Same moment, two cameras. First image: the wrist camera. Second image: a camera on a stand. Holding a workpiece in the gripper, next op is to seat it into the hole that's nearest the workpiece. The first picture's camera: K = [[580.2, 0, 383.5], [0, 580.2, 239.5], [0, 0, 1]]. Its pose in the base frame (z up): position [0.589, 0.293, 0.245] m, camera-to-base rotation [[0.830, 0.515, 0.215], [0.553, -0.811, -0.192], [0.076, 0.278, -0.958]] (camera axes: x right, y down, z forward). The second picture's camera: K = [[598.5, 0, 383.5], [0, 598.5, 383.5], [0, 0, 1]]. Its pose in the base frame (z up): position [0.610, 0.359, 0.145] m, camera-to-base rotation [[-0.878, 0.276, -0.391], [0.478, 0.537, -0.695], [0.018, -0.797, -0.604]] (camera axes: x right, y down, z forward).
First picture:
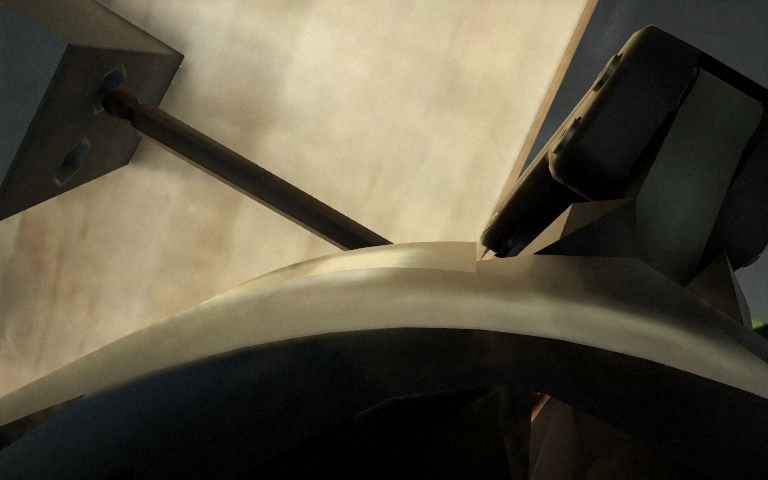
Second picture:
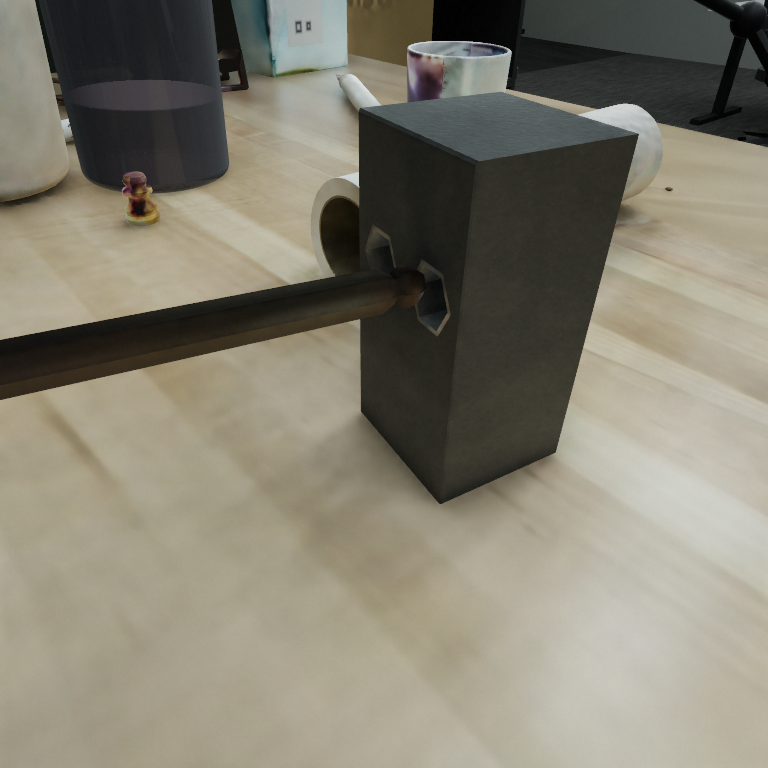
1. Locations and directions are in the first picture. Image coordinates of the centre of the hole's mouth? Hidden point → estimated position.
(109, 88)
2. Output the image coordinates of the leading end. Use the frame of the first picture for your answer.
(108, 98)
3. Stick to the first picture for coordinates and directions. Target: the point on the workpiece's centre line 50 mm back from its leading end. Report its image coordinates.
(273, 194)
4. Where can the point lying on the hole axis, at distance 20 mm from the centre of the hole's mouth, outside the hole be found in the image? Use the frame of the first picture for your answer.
(176, 128)
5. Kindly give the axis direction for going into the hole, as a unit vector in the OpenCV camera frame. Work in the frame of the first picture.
[-0.84, -0.49, -0.21]
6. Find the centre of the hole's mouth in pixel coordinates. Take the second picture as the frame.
(429, 298)
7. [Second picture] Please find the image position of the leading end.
(419, 283)
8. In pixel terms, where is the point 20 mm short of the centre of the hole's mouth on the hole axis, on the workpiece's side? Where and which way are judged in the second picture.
(354, 319)
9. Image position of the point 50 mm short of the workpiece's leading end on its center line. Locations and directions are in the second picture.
(206, 326)
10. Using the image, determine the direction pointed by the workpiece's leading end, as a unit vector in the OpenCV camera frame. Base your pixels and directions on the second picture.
[0.86, -0.25, 0.46]
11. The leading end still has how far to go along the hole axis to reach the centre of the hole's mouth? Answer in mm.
2.0 mm
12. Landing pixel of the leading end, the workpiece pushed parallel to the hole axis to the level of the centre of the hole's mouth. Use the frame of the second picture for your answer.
(426, 281)
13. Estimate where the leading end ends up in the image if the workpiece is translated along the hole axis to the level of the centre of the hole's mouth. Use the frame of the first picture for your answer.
(101, 94)
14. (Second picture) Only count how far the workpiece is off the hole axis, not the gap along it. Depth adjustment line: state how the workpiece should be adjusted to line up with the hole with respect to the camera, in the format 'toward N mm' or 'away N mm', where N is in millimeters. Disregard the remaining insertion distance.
away 0.6 mm
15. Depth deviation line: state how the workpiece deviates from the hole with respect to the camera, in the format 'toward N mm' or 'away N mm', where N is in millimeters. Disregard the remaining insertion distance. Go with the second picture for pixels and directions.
toward 0.6 mm
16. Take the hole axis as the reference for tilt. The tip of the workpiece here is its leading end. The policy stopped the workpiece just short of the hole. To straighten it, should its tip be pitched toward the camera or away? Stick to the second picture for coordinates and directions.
Its tip should be pitched toward the camera.
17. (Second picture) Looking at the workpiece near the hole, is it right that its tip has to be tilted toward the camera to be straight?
Yes
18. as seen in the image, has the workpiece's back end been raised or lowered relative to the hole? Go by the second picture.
it's been raised.
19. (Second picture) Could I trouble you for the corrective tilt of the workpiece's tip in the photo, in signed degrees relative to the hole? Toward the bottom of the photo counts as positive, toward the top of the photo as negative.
-3°
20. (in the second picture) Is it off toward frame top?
Yes
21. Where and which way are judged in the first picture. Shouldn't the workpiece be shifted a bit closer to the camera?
No
